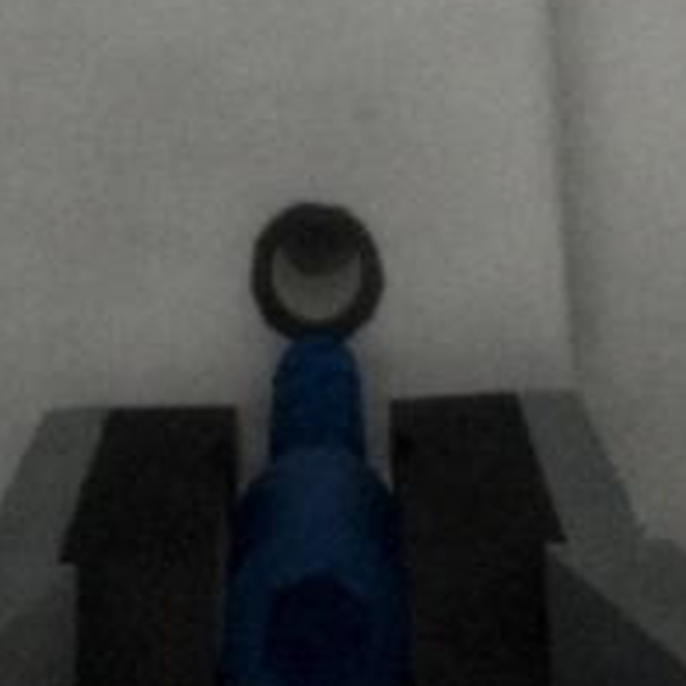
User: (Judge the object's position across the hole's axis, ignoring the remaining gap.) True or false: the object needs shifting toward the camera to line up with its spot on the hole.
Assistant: True
